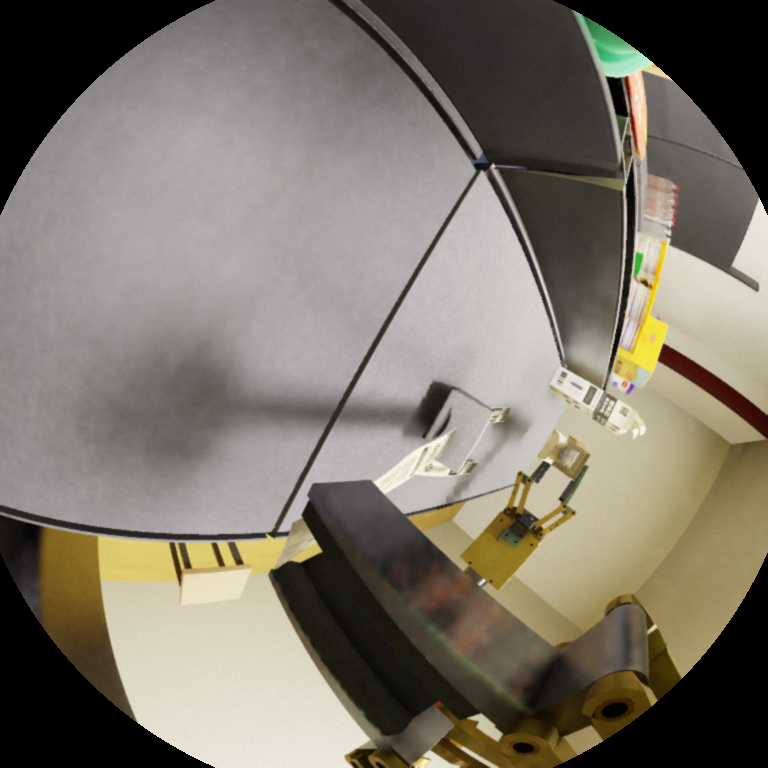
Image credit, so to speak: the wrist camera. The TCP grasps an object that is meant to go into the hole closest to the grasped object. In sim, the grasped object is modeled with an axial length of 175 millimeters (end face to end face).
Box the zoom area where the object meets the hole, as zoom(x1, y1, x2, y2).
zoom(390, 370, 520, 500)
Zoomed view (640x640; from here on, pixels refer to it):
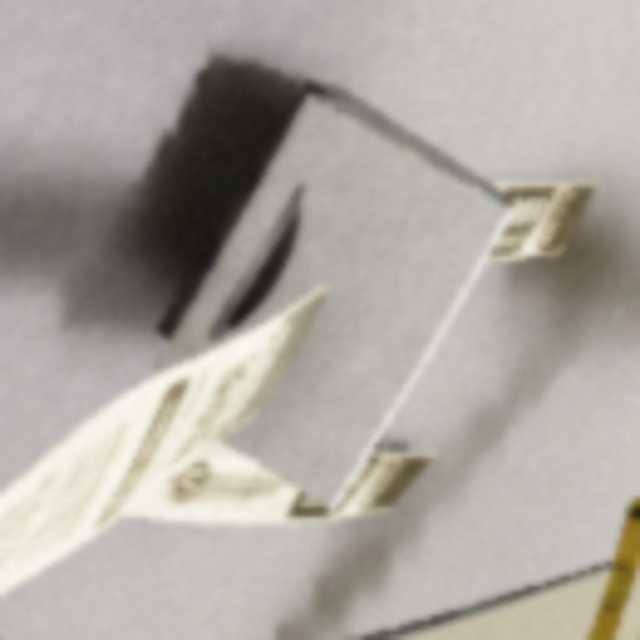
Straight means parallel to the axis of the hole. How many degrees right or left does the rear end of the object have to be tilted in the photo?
6° right.
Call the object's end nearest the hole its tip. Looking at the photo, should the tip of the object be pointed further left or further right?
It should be pointed further left.
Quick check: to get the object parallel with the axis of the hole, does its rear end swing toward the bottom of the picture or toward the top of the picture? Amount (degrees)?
Up, 3°
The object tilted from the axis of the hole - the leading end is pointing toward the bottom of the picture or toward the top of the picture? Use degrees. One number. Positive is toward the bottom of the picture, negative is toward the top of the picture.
-3
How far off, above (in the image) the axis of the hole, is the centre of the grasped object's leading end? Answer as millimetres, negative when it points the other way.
-12.7
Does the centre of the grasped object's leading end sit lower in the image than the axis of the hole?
Yes
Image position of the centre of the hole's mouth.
(266, 269)
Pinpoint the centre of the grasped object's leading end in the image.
(295, 351)
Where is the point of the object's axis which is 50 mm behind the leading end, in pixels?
(195, 425)
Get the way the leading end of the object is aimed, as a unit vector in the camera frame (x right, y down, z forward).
[0.47, -0.01, 0.88]
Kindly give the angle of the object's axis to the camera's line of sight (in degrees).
19°
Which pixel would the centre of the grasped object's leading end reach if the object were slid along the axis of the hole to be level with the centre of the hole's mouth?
(302, 344)
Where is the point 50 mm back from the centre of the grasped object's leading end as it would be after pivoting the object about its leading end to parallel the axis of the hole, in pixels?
(235, 406)
